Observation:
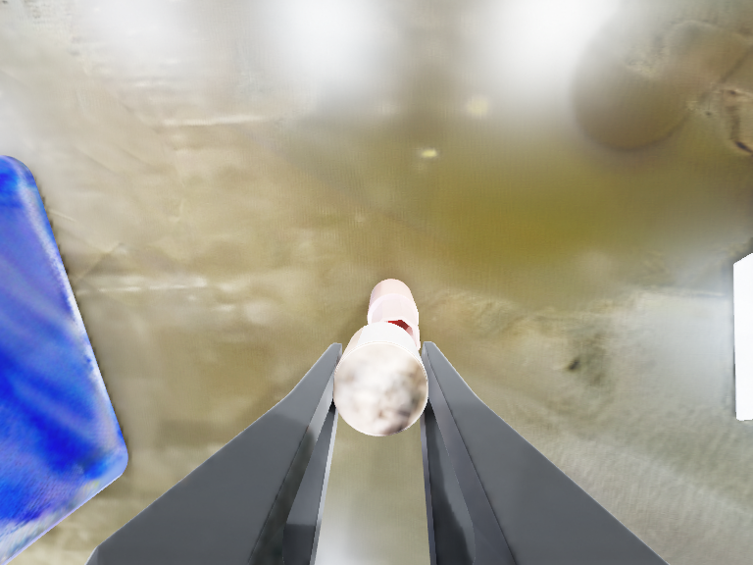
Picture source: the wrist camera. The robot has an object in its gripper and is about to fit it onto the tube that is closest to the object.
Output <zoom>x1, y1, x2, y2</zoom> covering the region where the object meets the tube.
<zoom>320, 270, 490, 440</zoom>
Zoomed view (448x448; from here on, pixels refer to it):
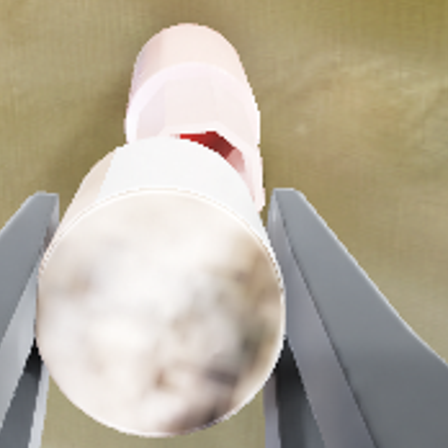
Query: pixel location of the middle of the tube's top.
(198, 185)
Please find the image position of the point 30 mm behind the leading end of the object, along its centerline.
(159, 296)
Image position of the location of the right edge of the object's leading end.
(257, 225)
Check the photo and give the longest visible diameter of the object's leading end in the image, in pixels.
188 px
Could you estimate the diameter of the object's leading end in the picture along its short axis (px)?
184 px
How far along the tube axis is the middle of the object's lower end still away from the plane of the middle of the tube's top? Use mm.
12 mm
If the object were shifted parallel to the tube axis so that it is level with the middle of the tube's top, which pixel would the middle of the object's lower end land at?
(163, 198)
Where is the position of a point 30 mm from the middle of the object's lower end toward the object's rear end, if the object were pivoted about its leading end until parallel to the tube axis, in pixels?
(162, 333)
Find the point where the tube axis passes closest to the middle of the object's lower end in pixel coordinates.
(201, 214)
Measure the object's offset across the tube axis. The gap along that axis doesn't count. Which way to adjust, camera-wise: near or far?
Near.
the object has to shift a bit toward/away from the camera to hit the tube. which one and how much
toward, 2 mm
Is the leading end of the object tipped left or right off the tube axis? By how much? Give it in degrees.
Right, 0.2°
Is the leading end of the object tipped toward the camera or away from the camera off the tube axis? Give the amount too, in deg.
Away, 7.9°
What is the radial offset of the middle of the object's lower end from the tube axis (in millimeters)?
6 mm
